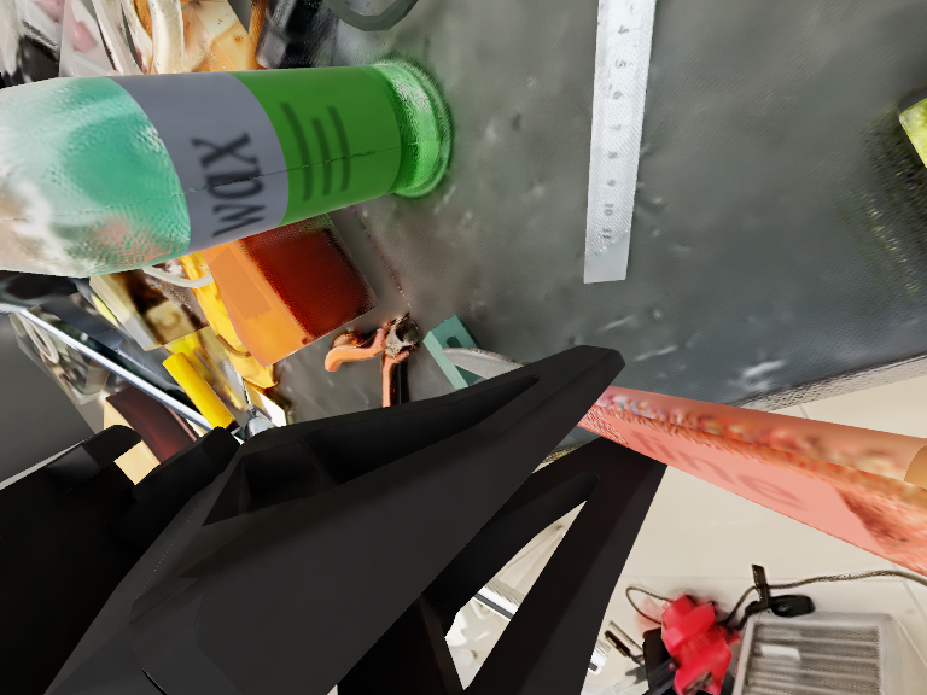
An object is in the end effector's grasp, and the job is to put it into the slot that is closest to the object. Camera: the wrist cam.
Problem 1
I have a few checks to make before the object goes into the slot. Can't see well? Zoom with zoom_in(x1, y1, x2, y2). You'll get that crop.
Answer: zoom_in(370, 290, 500, 420)
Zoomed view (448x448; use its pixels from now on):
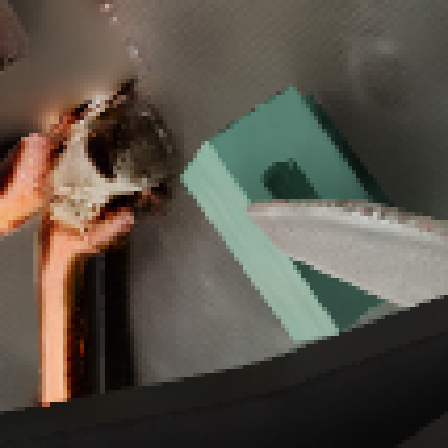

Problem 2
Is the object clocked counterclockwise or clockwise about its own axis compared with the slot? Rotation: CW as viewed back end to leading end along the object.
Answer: counterclockwise

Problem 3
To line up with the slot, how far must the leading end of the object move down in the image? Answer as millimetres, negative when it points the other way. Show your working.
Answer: Leading end at (268, 229), slot at (310, 218)
Gap along the axis ≈ 4.3 mm
Pushed straight in, it lands at (264, 232)
Its miss has a component of 14.6 px down in the image
Scale that way ≈ 7.3 px/mm
Offset = 14.6 / 7.3 = 2.0 mm
Answer: -2.0

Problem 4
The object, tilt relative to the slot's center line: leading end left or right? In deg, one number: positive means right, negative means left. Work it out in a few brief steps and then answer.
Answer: Leading end at (268, 229)
50 mm back along its center line: (404, 266)
If it were straight, that would be at (337, 179)
The difference has a component of 70.0 px right
At about 9.57 px/mm, that's 70.0 / 9.57 = 7.3 mm
Its back end leans asin(7.3 / 50) = 8° that way, so its leading end points left
Answer: -8

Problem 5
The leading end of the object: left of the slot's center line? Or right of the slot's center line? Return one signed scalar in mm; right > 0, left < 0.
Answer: -6.3

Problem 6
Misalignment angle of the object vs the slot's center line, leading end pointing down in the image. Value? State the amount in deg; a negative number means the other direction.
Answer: -10

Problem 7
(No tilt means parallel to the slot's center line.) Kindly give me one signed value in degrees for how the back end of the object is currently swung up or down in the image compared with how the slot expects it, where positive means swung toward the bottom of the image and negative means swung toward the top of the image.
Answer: +10°

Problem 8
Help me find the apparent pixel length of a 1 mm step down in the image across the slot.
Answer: 7.3

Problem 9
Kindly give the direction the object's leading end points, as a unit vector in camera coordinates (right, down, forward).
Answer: [-0.31, -0.06, 0.95]

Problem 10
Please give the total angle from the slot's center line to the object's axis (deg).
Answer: 13°
